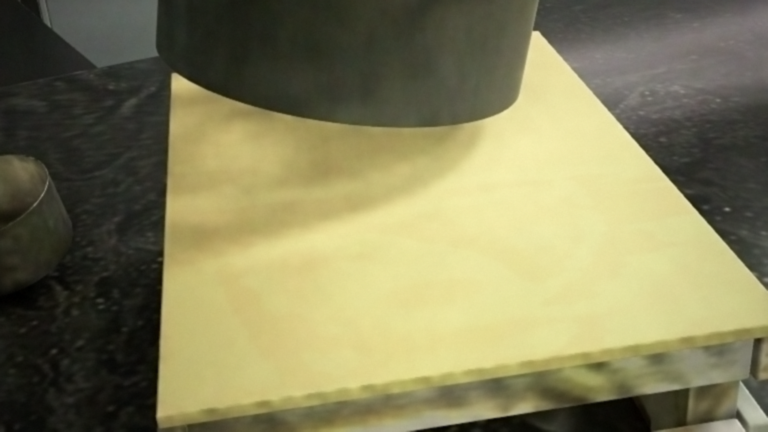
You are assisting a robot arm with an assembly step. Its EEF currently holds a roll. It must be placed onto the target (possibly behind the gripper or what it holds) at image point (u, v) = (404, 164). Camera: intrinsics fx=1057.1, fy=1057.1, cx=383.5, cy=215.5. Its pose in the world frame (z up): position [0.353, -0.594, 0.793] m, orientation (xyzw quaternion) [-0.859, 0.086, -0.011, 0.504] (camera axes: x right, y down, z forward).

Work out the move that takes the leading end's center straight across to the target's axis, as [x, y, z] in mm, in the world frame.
[10.2, -25.4, 0.0]
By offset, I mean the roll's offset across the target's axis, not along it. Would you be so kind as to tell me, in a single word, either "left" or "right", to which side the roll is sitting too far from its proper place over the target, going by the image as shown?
left
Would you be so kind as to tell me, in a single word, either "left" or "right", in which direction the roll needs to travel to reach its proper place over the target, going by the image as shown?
right
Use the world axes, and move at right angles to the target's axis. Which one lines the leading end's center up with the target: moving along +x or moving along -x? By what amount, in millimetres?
10.2 mm +x
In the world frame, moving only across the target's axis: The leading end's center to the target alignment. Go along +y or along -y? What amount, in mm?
25.4 mm -y
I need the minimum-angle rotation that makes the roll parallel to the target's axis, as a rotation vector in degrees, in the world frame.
[2, -12, 0]
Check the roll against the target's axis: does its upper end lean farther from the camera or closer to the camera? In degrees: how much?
4 degrees farther
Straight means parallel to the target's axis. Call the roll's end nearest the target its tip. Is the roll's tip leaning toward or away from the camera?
It's leaning toward the camera.
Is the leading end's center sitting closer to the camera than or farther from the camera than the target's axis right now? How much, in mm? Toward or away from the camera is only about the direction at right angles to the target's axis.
24.0 mm farther
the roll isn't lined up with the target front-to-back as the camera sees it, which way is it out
back, away from the camera
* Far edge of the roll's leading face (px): [338, 13]
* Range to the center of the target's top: 24.5 cm
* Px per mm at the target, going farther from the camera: 1.9
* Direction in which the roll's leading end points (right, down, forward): [-0.14, 0.89, 0.42]
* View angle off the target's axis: 63 degrees
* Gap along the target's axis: 17.5 mm
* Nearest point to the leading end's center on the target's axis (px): [399, 94]
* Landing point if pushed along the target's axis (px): [346, 126]
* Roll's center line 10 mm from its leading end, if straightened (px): [336, 21]
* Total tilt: 13 degrees
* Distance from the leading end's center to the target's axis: 27.4 mm
